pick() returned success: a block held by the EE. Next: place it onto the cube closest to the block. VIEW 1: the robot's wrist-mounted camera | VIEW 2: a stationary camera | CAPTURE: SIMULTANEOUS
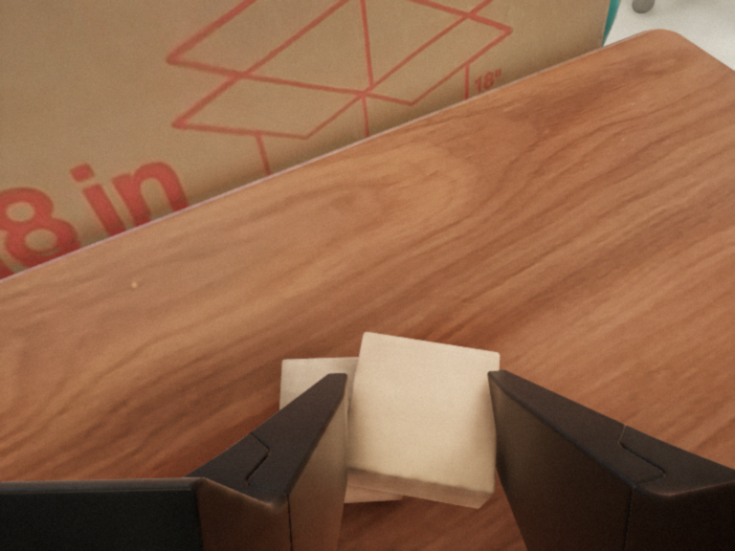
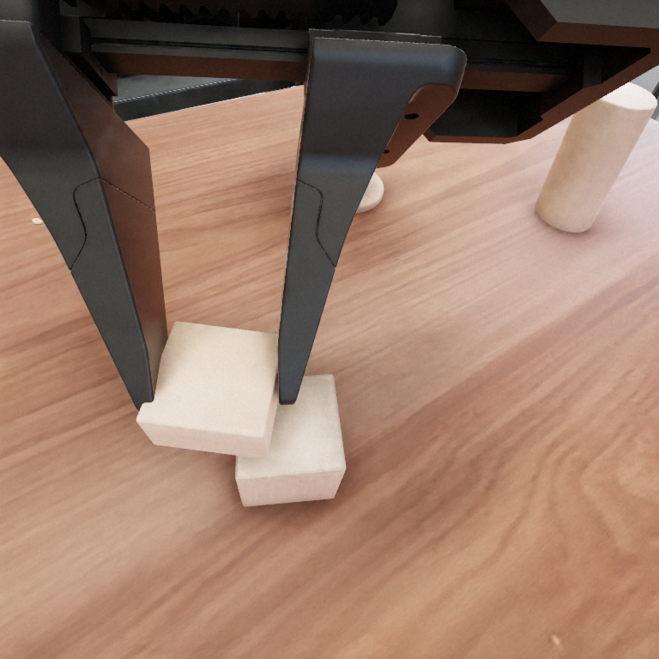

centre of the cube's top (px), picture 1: (339, 414)
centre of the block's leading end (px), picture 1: (417, 429)
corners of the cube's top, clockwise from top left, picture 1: (281, 357), (397, 353), (406, 477), (273, 482)
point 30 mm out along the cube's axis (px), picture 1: (330, 362)
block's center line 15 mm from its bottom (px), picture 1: (423, 405)
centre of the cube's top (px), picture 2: (288, 421)
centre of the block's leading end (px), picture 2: (223, 401)
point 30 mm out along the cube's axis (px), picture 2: (289, 364)
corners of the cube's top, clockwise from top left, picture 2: (237, 378), (334, 372), (347, 470), (234, 479)
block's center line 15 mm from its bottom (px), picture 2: (216, 374)
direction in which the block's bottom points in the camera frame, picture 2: [-0.08, 0.58, 0.81]
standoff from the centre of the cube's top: 3.8 mm
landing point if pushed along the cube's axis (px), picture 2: (225, 407)
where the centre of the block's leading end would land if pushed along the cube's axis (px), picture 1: (416, 434)

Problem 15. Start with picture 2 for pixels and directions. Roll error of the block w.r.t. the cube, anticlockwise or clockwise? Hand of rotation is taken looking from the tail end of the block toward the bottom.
clockwise

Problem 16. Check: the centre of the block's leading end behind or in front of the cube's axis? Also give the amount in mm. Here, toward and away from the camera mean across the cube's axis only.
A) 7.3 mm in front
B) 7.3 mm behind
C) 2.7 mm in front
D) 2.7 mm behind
B

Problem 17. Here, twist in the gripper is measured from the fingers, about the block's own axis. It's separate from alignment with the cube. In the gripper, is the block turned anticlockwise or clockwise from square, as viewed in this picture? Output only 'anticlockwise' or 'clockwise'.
clockwise
